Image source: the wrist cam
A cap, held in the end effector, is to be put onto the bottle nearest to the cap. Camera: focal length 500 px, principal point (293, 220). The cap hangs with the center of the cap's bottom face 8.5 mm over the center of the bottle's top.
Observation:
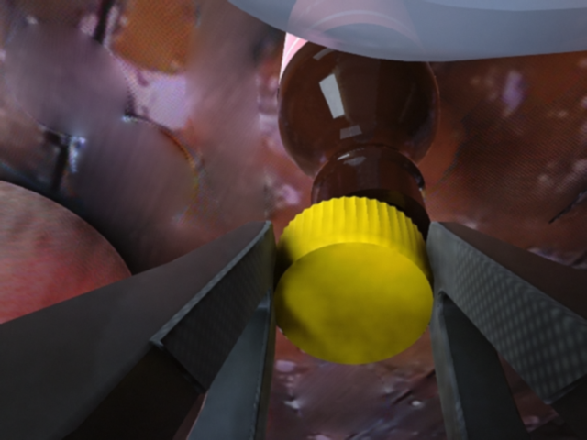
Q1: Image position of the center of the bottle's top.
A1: (372, 235)
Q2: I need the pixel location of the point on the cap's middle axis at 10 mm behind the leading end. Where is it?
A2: (351, 294)
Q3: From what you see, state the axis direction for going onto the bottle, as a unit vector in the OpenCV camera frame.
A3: [0.04, -0.63, 0.77]
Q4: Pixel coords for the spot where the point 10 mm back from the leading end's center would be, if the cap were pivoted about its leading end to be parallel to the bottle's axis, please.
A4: (352, 299)
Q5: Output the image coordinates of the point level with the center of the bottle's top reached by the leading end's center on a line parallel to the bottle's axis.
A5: (348, 235)
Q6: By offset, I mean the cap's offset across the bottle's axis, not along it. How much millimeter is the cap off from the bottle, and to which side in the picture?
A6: 5.2 mm to the left
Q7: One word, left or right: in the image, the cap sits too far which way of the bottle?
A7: left
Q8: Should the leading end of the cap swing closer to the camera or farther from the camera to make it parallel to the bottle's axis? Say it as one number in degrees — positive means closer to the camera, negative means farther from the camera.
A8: 8
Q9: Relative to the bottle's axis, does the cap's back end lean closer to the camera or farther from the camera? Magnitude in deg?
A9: closer, 8°
